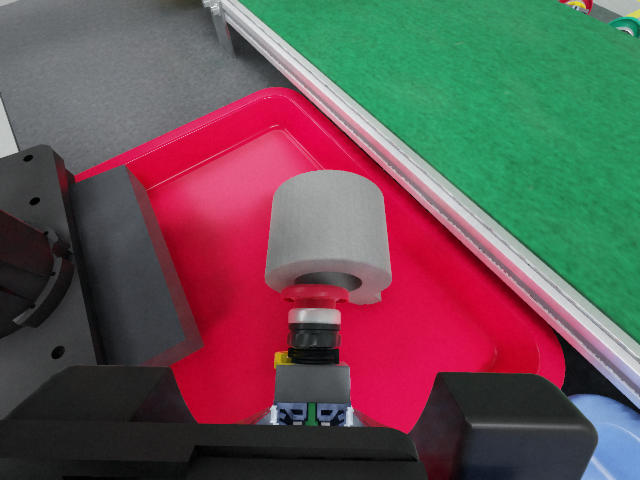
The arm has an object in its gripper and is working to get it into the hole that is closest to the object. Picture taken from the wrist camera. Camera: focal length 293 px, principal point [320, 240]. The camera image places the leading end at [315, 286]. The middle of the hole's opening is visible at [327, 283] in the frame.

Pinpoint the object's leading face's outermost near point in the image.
[314, 281]
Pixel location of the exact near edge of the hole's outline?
[328, 271]
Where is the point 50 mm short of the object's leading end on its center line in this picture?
[312, 382]
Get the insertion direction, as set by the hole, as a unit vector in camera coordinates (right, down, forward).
[0.01, -0.89, 0.46]
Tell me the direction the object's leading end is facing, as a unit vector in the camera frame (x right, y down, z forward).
[0.02, -0.95, 0.31]
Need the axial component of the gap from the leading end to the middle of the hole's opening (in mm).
3.4 mm
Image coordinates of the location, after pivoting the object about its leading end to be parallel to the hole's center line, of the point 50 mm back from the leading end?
[313, 383]
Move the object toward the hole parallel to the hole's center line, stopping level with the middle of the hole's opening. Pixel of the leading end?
[315, 281]
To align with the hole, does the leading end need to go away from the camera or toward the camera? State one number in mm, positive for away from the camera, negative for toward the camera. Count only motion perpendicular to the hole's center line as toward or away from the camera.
5.0
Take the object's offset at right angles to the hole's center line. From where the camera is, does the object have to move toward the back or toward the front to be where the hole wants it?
back
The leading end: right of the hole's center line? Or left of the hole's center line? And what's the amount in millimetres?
left, 7.4 mm
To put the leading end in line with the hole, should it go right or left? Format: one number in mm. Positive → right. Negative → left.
7.4
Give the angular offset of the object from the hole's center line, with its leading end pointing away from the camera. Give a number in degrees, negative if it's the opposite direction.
-9.1
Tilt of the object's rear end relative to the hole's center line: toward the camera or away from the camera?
away
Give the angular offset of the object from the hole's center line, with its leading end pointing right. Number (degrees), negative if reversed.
0.4
